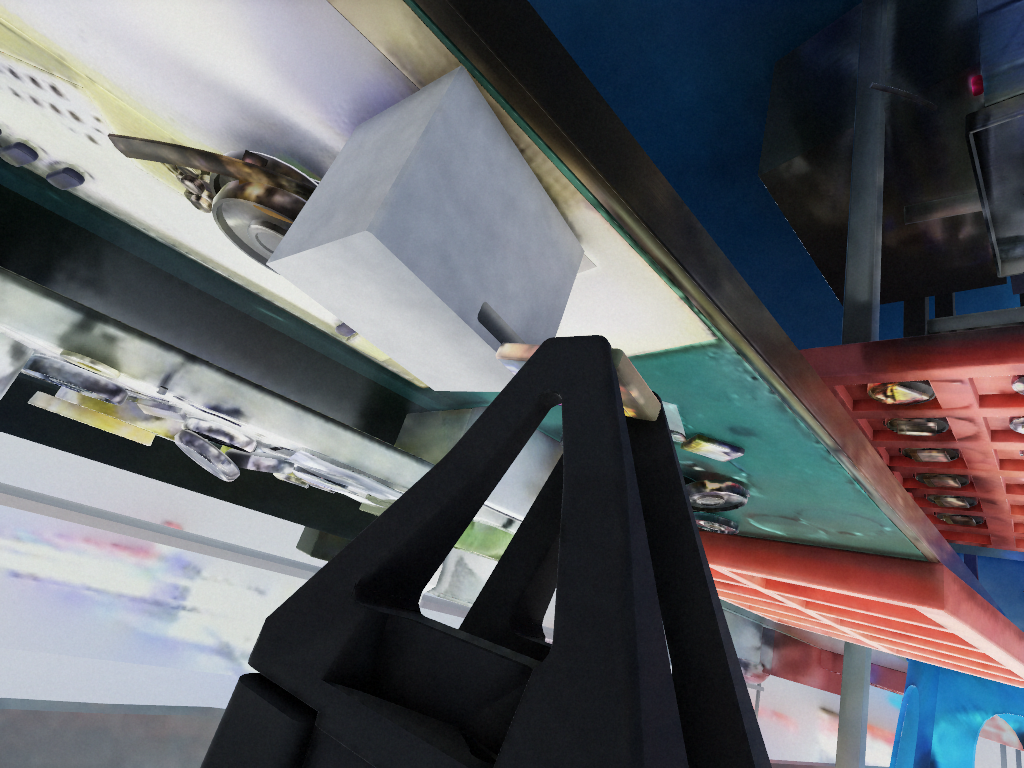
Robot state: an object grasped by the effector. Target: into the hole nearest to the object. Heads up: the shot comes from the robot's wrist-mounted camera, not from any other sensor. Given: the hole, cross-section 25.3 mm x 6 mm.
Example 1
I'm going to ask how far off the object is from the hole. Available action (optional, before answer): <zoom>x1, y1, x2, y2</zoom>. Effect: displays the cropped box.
<zoom>360, 200, 660, 500</zoom>
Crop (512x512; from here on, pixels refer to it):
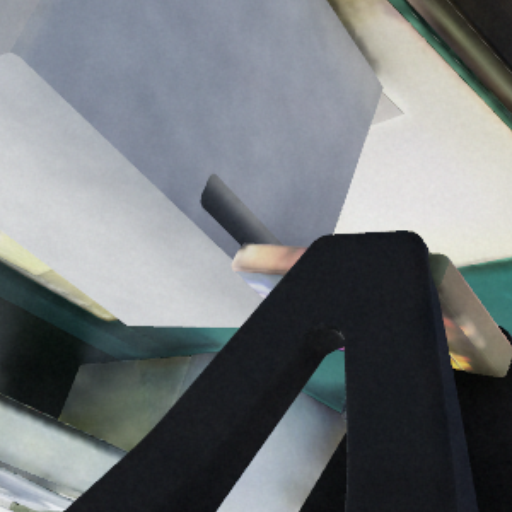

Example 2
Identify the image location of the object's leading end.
[277, 297]

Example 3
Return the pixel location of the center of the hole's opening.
[252, 235]

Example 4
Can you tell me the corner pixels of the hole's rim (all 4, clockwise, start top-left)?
[212, 170], [300, 262], [289, 293], [198, 203]

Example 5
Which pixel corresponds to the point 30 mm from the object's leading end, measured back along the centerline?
[455, 317]

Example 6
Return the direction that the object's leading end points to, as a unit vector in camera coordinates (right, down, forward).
[-0.74, -0.10, 0.67]

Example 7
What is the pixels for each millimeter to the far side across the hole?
4.1

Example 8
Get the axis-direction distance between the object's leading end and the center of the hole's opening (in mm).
6.2 mm

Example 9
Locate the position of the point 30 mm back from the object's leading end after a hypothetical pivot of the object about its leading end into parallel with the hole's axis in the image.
[462, 295]

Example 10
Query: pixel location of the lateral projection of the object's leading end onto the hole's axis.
[284, 232]

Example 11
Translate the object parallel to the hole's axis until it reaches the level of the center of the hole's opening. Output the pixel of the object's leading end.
[246, 298]

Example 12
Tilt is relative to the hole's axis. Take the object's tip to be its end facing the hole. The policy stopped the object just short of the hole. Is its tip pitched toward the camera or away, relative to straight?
Its tip is pitched away from the camera.

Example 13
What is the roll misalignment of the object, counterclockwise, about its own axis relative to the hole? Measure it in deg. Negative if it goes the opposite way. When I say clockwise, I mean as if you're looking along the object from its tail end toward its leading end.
-0.3

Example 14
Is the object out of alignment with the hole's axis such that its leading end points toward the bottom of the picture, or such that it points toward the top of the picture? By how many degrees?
Up, 5.2°

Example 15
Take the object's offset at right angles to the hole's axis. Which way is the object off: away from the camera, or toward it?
toward

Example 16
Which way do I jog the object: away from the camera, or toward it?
away

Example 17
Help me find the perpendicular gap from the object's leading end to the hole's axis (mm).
10.0 mm
